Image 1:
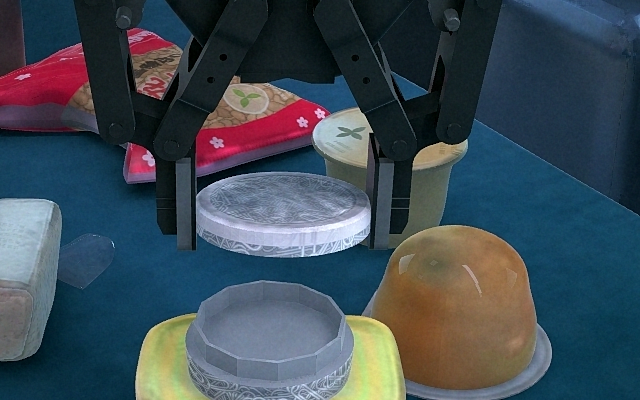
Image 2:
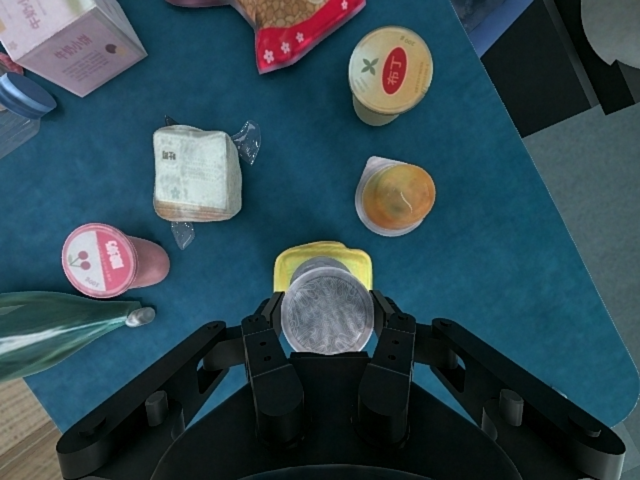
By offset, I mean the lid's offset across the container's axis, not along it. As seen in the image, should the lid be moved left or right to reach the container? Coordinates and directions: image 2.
Left

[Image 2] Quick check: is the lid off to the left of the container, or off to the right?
It's off to the right.

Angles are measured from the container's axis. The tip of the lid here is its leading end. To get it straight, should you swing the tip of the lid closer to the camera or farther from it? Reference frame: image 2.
closer

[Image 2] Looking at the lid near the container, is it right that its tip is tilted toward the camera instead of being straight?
No
